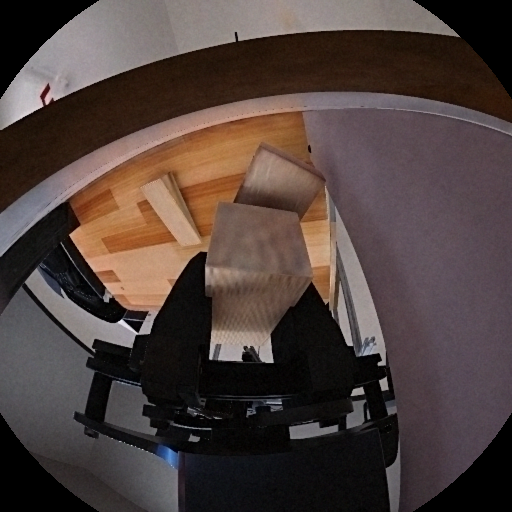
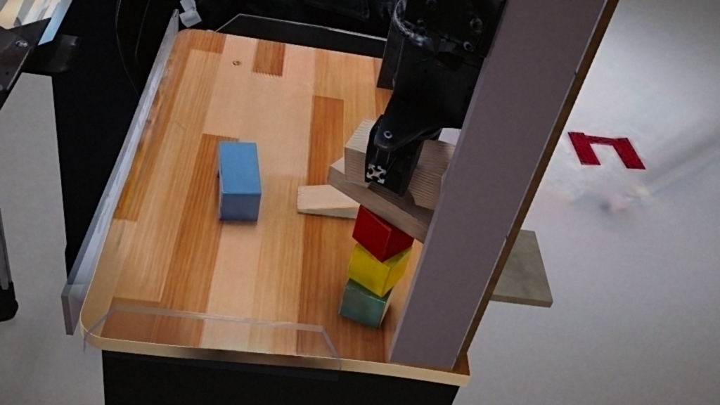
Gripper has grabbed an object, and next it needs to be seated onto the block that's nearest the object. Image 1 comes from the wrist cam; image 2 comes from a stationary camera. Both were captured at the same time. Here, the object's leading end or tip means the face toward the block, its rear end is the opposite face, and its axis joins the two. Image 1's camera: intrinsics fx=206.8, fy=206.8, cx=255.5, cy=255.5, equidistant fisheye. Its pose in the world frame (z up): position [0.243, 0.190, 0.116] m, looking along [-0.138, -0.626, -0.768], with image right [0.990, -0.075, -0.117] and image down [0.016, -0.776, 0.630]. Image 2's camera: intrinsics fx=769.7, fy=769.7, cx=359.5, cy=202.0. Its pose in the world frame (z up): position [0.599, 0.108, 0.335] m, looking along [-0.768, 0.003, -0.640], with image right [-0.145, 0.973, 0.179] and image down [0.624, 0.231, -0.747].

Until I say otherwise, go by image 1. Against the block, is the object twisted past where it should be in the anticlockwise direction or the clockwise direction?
anticlockwise
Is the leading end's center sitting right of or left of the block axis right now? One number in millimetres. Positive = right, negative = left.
+0.9
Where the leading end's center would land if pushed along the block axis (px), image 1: (247, 251)
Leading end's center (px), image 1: (245, 261)
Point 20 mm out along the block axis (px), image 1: (239, 279)
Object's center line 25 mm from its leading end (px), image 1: (245, 311)
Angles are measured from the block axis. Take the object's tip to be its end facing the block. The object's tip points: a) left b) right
a
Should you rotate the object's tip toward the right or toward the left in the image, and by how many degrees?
Toward the right, 10°
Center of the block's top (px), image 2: (400, 190)
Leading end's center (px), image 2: (399, 181)
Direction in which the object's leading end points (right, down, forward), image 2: [0.00, 0.69, 0.72]
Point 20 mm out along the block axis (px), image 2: (407, 165)
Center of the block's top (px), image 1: (246, 248)
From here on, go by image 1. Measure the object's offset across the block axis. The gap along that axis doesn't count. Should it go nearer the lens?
Yes
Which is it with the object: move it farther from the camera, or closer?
Move it closer to the camera, 1.6 mm.
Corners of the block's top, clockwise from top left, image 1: (257, 145), (327, 181), (241, 308), (197, 291)
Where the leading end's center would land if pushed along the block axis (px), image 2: (397, 190)
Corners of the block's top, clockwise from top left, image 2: (328, 164), (356, 146), (473, 216), (448, 239)
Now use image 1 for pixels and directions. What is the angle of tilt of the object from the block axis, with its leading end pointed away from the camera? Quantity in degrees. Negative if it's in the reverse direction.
-7
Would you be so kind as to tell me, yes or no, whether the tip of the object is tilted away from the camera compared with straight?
No
